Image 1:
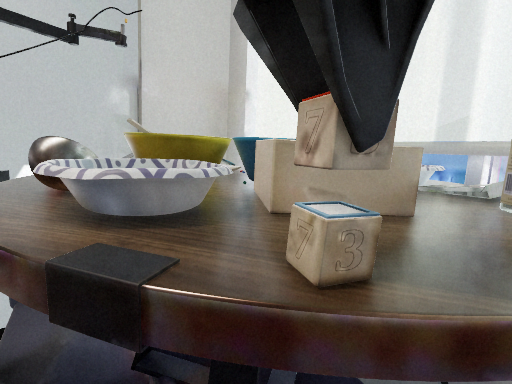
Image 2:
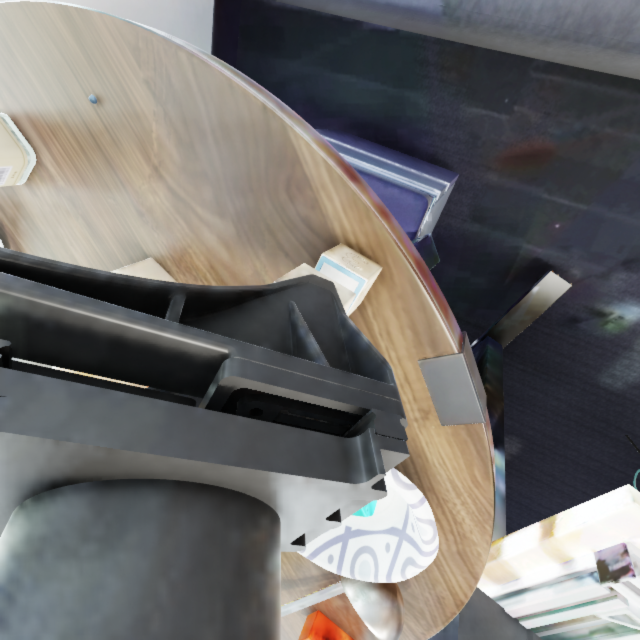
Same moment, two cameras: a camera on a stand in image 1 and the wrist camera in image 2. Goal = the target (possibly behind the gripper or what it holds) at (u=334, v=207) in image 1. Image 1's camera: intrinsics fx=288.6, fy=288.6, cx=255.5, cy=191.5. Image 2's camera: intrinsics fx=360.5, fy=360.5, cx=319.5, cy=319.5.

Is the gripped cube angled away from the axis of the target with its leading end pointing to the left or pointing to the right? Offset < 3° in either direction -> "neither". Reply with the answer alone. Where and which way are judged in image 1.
neither
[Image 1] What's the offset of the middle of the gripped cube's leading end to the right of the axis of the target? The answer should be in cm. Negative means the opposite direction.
+0.03
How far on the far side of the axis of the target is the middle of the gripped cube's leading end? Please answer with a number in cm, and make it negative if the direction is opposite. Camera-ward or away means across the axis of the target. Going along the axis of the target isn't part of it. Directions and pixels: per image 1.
0.00
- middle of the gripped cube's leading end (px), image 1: (339, 167)
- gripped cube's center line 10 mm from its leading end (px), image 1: (340, 144)
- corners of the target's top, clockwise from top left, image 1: (292, 201), (340, 200), (383, 213), (327, 216)
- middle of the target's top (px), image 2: (332, 289)
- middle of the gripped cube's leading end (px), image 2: (319, 300)
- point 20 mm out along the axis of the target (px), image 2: (317, 302)
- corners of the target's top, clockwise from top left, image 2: (321, 253), (366, 281), (342, 322), (301, 295)
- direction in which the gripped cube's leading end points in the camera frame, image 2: [0.39, -0.44, 0.81]
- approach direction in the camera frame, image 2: [0.39, -0.41, 0.82]
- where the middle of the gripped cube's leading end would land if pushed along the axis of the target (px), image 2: (332, 288)
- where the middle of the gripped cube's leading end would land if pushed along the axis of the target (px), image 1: (335, 207)
